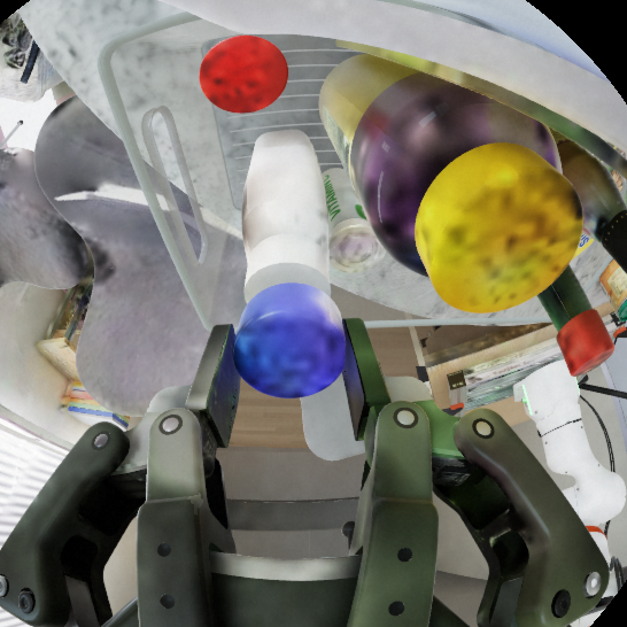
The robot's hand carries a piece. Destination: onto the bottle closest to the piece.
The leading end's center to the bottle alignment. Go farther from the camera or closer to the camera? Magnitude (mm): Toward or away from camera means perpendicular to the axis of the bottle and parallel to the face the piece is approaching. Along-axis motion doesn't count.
0.4 mm closer
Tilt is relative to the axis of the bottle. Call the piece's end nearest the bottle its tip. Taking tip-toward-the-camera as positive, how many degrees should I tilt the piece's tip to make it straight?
18 degrees
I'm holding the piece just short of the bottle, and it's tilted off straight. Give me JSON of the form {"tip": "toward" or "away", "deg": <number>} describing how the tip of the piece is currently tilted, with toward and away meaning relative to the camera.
{"tip": "away", "deg": 18}
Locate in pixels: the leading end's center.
(290, 330)
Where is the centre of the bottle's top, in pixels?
(287, 296)
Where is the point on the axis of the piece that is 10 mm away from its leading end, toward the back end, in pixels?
(290, 347)
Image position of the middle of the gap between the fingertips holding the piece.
(290, 340)
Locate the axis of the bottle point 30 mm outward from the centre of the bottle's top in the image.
(289, 362)
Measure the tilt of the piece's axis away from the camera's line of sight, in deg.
37
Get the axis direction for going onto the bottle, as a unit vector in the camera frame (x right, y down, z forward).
[0.00, -0.85, 0.53]
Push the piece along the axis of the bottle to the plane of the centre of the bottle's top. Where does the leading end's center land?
(289, 296)
